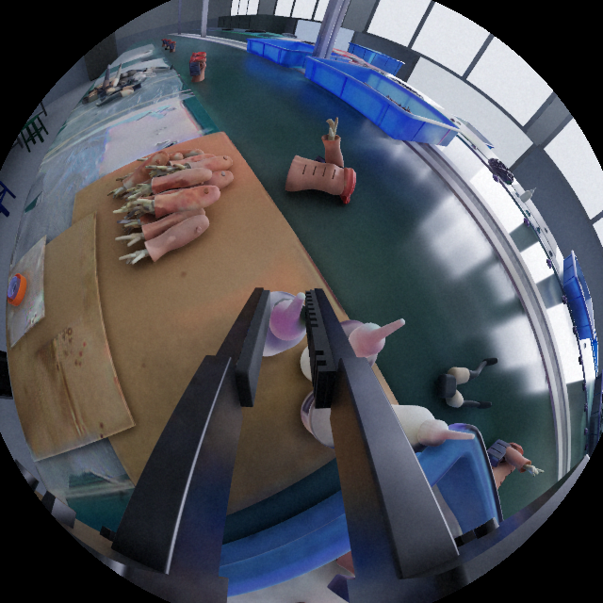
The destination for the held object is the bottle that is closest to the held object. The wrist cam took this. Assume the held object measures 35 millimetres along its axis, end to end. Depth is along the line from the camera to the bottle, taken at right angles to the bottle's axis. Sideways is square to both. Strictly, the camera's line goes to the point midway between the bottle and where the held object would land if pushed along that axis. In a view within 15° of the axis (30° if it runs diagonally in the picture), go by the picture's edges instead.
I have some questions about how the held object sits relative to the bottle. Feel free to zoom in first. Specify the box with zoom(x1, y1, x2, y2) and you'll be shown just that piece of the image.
zoom(240, 280, 340, 380)
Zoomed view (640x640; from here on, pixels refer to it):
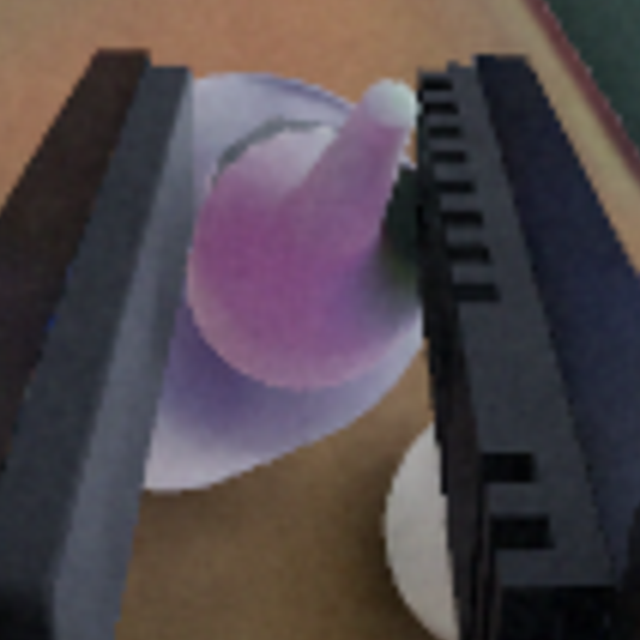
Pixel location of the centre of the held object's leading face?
(299, 279)
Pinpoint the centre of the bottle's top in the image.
(295, 195)
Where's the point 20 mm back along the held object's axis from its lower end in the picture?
(339, 193)
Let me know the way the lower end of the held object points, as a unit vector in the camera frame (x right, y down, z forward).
[-0.18, 0.34, 0.92]
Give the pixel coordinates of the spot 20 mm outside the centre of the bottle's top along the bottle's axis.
(340, 99)
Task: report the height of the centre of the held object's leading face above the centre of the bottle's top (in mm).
1
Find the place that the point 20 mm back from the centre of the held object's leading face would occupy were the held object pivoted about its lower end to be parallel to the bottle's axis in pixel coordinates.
(346, 197)
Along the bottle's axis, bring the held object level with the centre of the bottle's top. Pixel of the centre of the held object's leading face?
(296, 283)
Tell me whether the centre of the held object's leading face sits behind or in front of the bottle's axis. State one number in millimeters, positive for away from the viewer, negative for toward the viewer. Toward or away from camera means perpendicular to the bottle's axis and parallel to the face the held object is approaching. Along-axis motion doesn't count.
-6
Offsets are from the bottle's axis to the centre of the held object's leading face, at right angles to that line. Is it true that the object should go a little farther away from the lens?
Yes
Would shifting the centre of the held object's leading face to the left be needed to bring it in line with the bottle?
Yes
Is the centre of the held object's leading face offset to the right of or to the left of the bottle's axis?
Right
